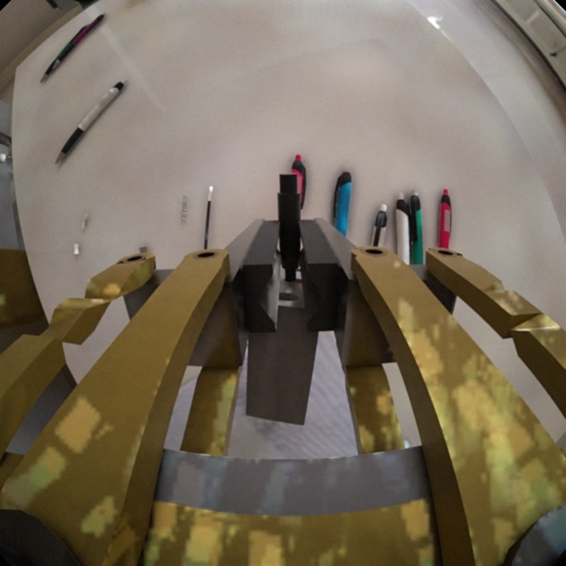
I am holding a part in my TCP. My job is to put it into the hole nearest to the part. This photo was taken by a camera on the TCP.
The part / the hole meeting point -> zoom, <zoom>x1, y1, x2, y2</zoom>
<zoom>250, 210, 360, 320</zoom>
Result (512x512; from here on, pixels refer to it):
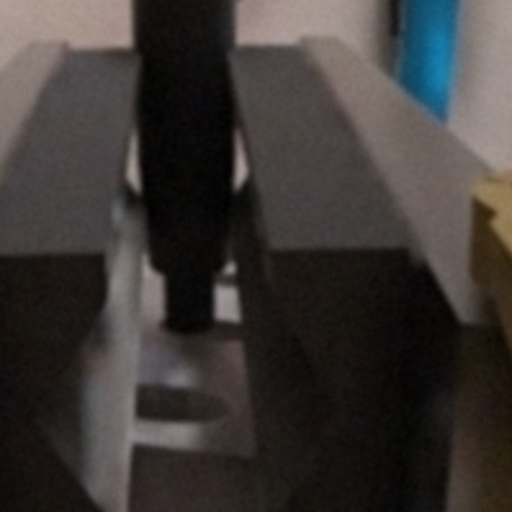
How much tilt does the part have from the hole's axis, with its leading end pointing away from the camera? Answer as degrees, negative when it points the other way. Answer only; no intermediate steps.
13
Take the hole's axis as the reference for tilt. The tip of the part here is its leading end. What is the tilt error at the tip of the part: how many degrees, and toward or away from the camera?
13° away from the camera
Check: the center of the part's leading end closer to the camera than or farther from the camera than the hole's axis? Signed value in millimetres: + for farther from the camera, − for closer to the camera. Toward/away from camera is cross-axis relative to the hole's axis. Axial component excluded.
-1.9
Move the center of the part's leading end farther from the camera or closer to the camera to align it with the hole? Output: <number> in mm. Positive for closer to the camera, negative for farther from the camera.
-1.9
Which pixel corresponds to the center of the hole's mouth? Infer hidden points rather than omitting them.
(209, 328)
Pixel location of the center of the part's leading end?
(190, 323)
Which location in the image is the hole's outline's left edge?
(156, 323)
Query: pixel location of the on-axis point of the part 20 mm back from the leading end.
(186, 154)
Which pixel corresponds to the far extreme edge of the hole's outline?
(210, 317)
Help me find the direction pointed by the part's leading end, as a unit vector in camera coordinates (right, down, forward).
[0.03, 0.89, 0.45]
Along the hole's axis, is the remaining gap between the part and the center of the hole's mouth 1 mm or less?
yes
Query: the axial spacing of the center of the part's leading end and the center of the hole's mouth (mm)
0.8
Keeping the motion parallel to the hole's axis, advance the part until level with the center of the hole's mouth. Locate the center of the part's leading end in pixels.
(189, 330)
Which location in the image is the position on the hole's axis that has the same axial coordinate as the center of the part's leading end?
(210, 321)
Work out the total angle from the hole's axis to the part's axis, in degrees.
15
